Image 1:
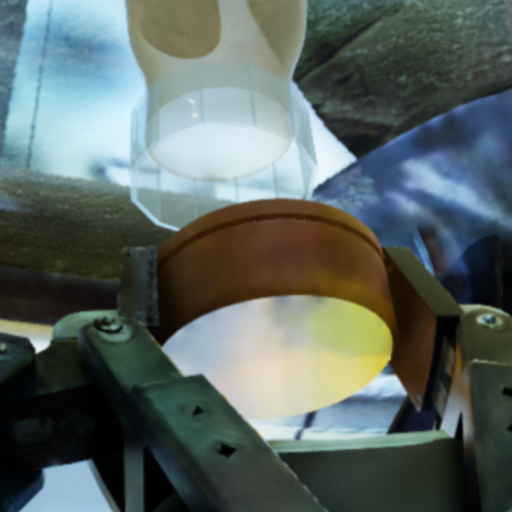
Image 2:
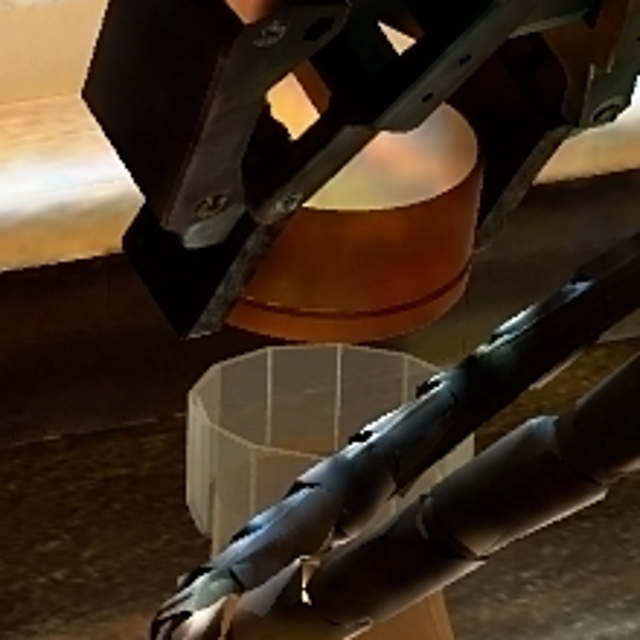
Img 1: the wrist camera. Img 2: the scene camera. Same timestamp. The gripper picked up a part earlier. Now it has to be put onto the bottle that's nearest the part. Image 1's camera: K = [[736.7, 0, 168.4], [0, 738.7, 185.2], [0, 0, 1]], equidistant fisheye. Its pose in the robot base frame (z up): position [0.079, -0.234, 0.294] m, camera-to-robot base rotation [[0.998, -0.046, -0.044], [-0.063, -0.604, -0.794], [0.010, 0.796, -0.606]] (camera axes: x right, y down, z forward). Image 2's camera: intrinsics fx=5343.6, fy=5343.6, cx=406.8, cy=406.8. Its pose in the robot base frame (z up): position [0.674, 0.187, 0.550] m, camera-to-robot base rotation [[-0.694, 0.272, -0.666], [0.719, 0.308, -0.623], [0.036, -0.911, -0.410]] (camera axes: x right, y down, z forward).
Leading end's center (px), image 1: (266, 277)
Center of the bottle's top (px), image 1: (223, 185)
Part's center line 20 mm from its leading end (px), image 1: (275, 350)
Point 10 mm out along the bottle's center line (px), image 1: (225, 218)
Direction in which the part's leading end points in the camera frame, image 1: [-0.01, -0.69, 0.72]
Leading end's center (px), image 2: (307, 261)
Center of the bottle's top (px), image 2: (331, 399)
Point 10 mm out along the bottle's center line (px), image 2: (333, 345)
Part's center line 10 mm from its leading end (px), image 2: (315, 209)
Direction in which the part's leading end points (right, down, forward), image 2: [-0.14, 0.85, 0.51]
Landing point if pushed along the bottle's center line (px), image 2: (303, 416)
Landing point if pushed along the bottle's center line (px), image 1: (256, 180)
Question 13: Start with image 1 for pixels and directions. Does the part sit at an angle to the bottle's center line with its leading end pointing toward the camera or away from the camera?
Away
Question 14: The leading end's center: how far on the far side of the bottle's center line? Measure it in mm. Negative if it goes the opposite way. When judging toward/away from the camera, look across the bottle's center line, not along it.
-1
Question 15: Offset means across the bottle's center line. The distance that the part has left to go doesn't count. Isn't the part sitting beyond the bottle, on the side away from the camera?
No
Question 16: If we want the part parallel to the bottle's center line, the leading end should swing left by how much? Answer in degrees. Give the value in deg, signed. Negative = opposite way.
-1.5
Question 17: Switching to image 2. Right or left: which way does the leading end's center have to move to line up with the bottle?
Right
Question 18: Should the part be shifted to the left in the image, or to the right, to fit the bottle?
It should be shifted to the right.
